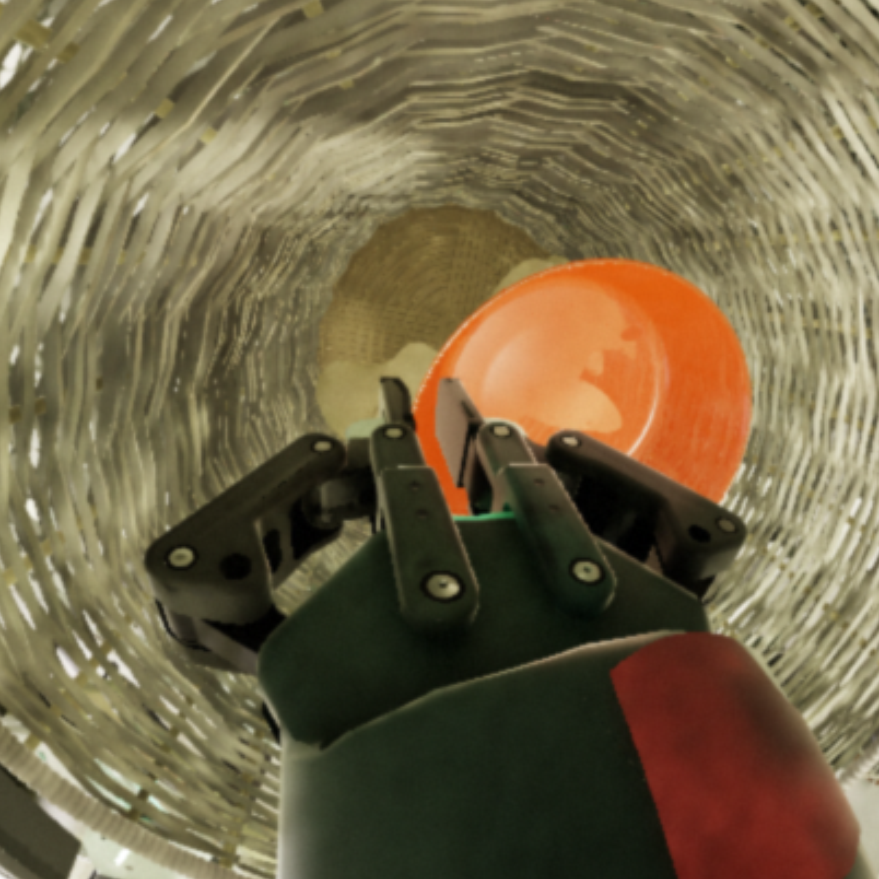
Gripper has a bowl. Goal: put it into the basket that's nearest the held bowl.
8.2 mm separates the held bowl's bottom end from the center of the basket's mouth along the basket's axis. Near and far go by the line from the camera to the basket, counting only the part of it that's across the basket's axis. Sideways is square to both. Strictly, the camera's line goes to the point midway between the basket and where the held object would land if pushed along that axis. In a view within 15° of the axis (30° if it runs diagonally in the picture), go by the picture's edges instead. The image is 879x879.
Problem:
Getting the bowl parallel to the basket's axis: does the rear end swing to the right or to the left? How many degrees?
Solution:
0 degrees

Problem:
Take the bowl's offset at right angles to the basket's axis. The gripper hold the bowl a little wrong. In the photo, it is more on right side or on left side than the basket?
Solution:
Right side

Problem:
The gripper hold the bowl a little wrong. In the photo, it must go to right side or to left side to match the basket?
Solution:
Left side

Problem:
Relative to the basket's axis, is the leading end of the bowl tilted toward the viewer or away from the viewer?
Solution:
Toward

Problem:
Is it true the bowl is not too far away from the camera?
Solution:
Yes

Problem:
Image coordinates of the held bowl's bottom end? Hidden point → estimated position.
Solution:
(556, 397)

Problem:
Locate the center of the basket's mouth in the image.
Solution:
(508, 421)

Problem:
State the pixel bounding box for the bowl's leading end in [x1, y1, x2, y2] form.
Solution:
[439, 278, 662, 498]

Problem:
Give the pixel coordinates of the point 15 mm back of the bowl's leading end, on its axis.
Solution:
(567, 413)

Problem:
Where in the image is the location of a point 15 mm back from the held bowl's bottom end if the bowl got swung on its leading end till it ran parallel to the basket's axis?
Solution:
(565, 410)

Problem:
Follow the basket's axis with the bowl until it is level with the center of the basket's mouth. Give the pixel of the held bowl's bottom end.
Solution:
(552, 391)
